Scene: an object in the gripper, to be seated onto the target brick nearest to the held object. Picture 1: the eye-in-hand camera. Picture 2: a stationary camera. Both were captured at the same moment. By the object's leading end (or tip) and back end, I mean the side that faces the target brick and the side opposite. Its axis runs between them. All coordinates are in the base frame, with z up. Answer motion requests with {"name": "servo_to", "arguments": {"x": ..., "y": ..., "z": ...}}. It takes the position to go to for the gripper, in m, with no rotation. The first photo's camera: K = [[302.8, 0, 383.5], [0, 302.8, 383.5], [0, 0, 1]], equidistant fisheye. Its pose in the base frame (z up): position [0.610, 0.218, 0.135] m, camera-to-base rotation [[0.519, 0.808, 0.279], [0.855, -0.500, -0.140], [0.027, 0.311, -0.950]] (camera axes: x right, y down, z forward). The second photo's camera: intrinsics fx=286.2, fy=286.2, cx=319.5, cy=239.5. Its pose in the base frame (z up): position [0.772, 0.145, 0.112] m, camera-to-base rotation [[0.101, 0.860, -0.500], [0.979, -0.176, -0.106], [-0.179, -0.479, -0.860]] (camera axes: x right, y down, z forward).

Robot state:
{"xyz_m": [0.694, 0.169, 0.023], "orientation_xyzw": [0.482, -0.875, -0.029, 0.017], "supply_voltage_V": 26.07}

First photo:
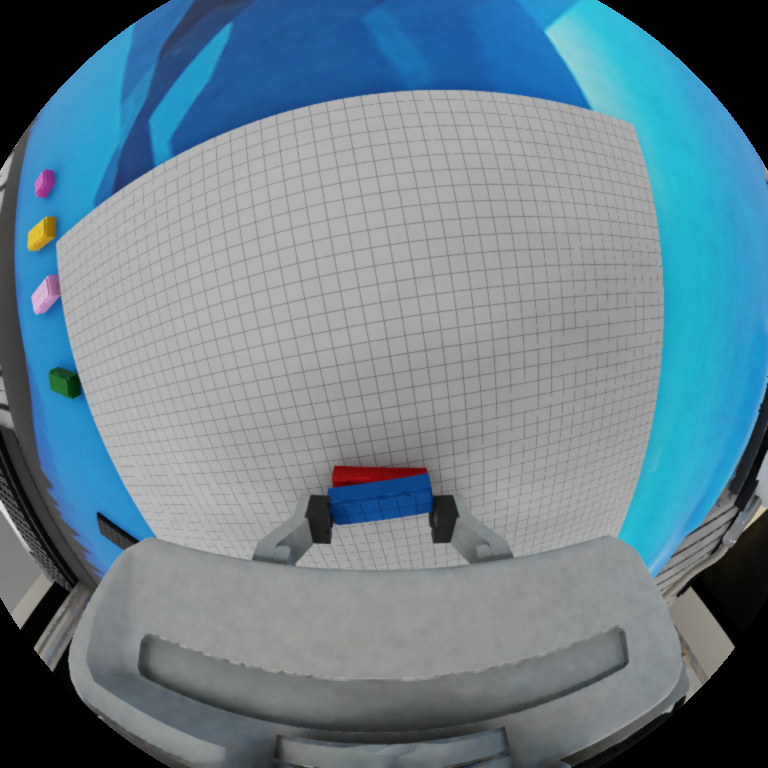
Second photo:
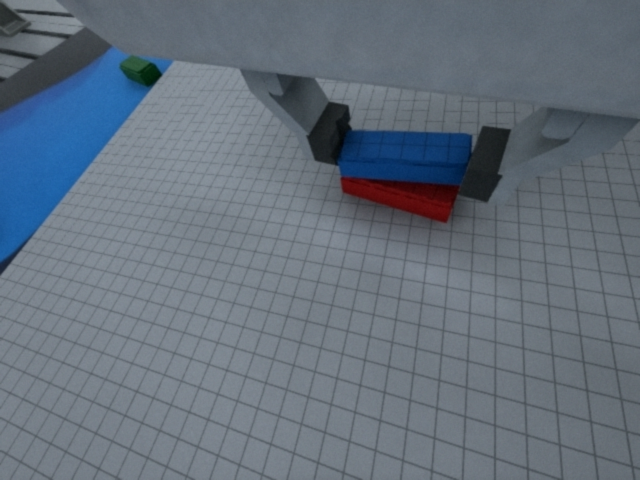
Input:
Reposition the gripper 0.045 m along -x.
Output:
{"name": "servo_to", "arguments": {"x": 0.649, "y": 0.169, "z": 0.023}}
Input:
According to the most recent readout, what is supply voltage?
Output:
26.07 V
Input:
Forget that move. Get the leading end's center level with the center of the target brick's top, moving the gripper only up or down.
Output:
{"name": "servo_to", "arguments": {"x": 0.694, "y": 0.169, "z": 0.019}}
